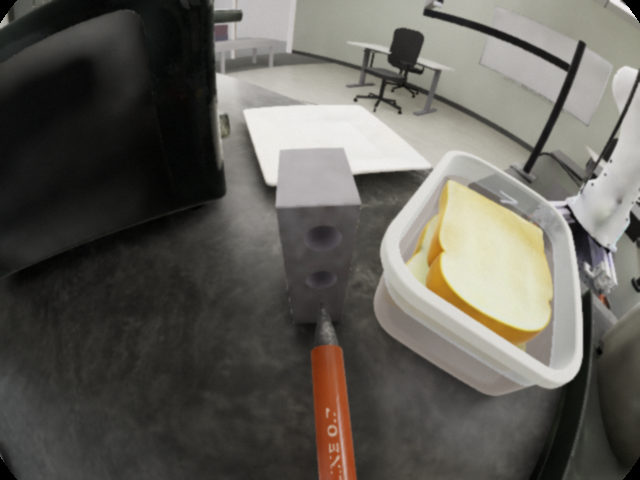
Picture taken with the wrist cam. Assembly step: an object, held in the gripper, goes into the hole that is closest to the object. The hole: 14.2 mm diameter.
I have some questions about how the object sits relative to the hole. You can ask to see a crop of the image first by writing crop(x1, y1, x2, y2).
crop(250, 250, 400, 400)
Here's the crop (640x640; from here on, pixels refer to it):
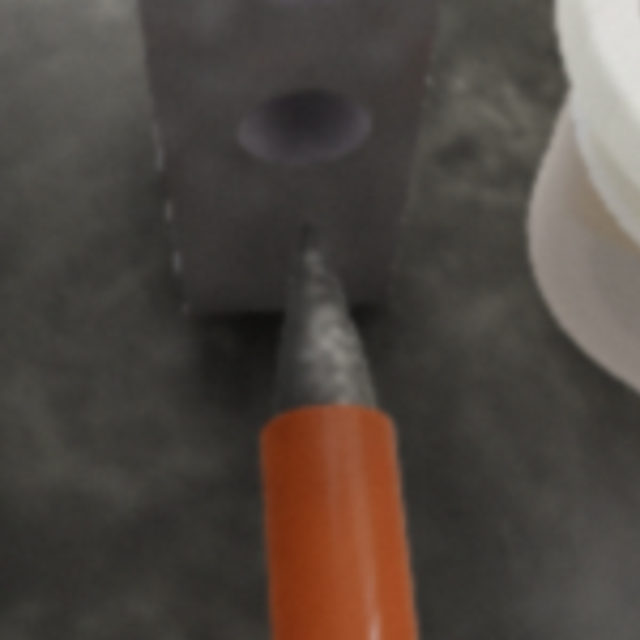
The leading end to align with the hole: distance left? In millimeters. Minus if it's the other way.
-0.6
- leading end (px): x=309, y=224
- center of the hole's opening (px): x=304, y=129
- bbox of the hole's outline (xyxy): [238, 91, 371, 165]
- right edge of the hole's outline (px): x=371, y=122
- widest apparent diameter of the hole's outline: 134 px
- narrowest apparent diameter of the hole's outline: 73 px
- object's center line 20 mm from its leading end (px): x=324, y=405
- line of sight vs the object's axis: 58 degrees
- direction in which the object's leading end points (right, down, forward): [-0.07, -0.70, 0.71]
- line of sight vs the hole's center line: 57 degrees
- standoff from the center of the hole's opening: 11.5 mm
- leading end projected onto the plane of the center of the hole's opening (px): x=299, y=130
